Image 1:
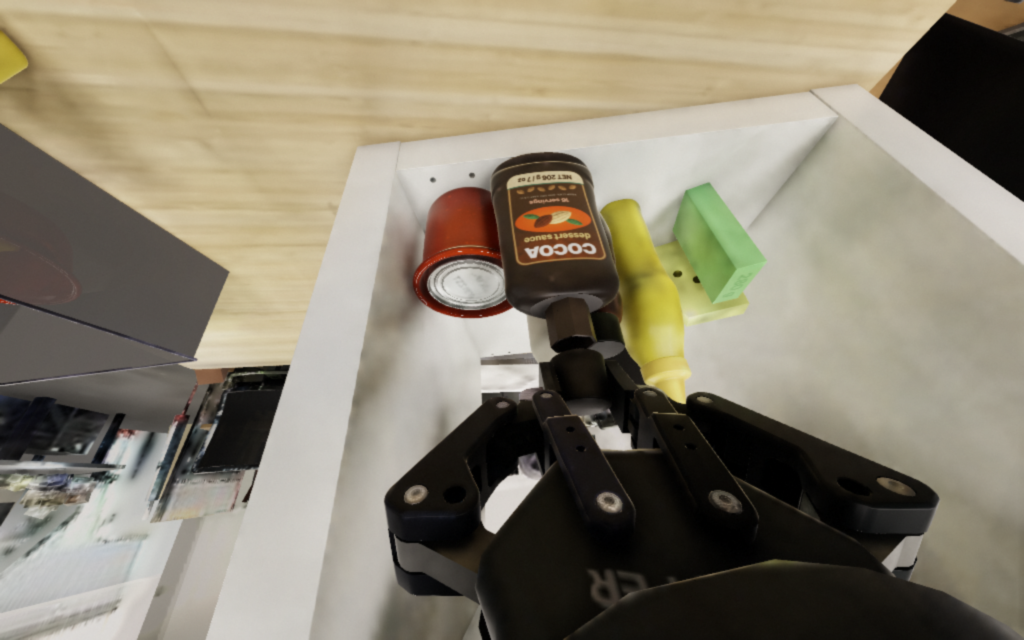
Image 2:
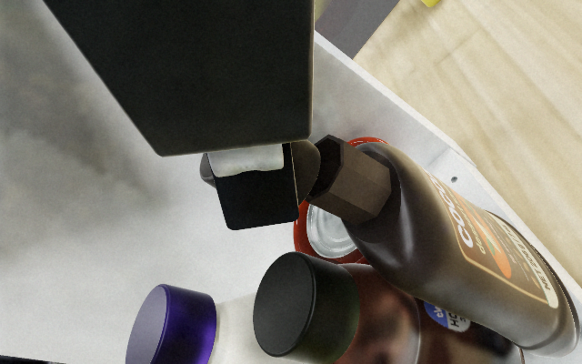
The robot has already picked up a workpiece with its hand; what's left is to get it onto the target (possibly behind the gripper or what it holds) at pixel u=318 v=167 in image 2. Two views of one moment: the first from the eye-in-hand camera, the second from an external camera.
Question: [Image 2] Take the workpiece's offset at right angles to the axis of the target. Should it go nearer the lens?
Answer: Yes

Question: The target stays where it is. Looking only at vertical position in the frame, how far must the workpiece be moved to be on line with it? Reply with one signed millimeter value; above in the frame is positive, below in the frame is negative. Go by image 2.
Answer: +9.0 mm

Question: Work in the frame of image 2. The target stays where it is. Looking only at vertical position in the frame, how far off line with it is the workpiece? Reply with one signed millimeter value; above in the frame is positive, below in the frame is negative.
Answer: -9.0 mm

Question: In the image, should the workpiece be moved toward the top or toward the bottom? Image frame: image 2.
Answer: Top

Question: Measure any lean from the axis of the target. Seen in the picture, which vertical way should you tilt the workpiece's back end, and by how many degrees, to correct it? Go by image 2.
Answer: Down, 7°

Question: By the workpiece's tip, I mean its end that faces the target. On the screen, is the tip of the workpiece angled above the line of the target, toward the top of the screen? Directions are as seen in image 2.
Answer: No
